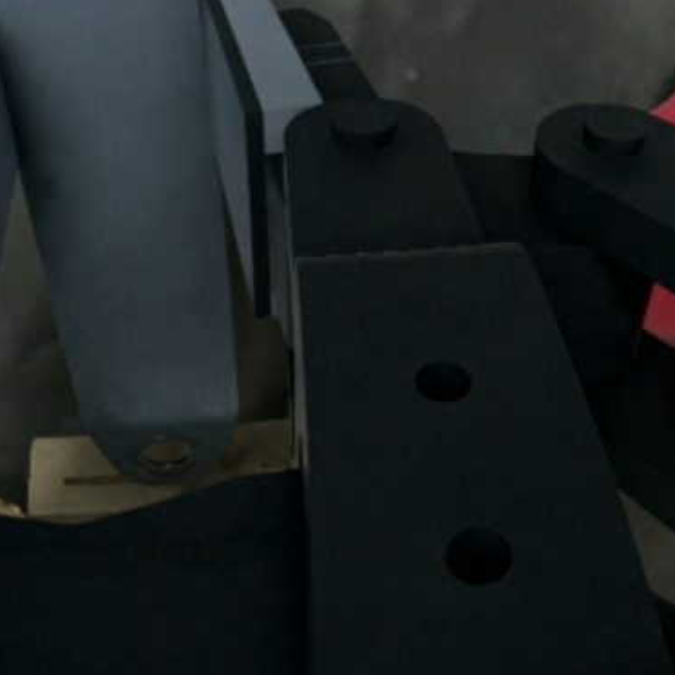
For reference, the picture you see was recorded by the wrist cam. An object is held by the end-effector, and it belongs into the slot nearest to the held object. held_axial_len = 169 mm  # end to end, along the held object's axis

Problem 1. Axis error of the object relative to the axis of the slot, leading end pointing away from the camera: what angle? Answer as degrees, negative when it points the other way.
0
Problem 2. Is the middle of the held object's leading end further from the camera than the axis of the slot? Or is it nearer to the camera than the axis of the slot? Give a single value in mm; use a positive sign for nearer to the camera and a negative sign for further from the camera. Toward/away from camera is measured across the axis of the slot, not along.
2.9
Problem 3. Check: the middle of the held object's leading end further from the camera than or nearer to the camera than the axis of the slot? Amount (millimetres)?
2.9 mm nearer
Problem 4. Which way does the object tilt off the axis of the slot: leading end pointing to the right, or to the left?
Right
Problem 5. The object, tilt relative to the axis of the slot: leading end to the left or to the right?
Right
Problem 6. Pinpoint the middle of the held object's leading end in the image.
(172, 483)
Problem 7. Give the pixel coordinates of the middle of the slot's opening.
(123, 479)
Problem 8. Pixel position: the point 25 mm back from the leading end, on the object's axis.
(158, 402)
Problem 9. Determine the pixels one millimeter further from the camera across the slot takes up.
4.2
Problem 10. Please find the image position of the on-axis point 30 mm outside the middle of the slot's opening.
(109, 376)
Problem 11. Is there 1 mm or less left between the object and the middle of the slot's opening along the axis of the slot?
Yes
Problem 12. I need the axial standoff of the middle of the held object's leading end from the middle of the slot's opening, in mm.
0.8
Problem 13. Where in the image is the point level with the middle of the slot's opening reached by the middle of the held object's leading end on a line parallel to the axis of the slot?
(172, 486)
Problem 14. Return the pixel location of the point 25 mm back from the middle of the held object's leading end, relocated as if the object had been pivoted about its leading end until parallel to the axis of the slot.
(166, 400)
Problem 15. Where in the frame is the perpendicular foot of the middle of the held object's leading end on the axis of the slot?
(123, 476)
